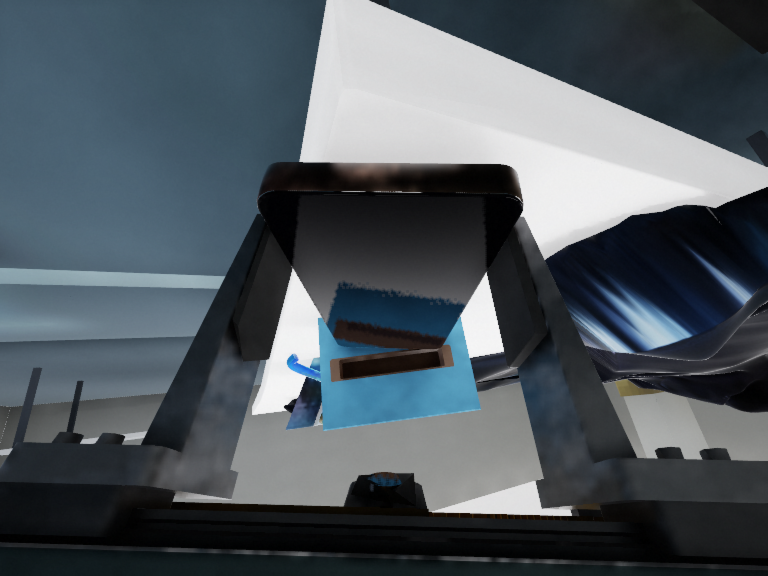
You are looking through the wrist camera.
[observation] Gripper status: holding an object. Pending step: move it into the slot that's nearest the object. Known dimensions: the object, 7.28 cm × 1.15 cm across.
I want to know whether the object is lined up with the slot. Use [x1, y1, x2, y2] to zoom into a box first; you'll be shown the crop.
[220, 110, 570, 460]
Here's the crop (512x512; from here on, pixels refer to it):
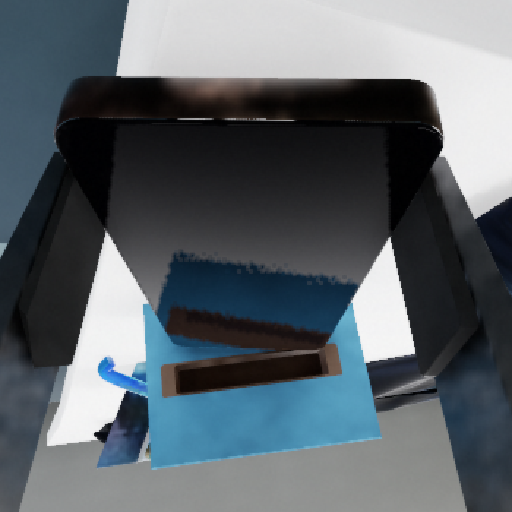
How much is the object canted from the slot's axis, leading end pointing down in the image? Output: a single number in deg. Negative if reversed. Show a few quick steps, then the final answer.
Leading end at [248, 337]
50 mm back along its center line: [248, 303]
If it were straight, that would be at [249, 310]
The difference has a component of 7.8 px up in the image
At about 2.47 px/mm, that's 7.8 / 2.47 = 3.2 mm
Its rear end leans asin(3.2 / 50) = 4° that way, so its leading end points down in the image
So: 4
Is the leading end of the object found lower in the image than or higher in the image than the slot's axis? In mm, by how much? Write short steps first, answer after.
Leading end at [248, 337], slot at [251, 369]
Gap along the axis ≈ 4.3 mm
Pushed straight in, it lands at [248, 339]
Its miss has a component of 30.8 px up in the image
Scale that way ≈ 2.03 px/mm
Offset = 30.8 / 2.03 = 15.2 mm
So: Higher, 15.2 mm
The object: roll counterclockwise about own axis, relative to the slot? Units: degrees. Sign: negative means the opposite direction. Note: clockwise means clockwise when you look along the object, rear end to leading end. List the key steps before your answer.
Across its leading end, its midline runs from [180, 335] to [316, 338]
Matched to the slot, that would run from [180, 345] to [314, 328]
So it's rolled about 9° clockwise
So: -9
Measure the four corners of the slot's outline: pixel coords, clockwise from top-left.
[174, 365], [323, 346], [329, 374], [176, 393]
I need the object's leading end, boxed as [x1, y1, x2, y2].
[179, 324, 316, 350]
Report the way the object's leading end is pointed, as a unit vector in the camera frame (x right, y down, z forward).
[0.02, 0.42, 0.91]
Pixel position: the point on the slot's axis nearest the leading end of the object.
[251, 368]
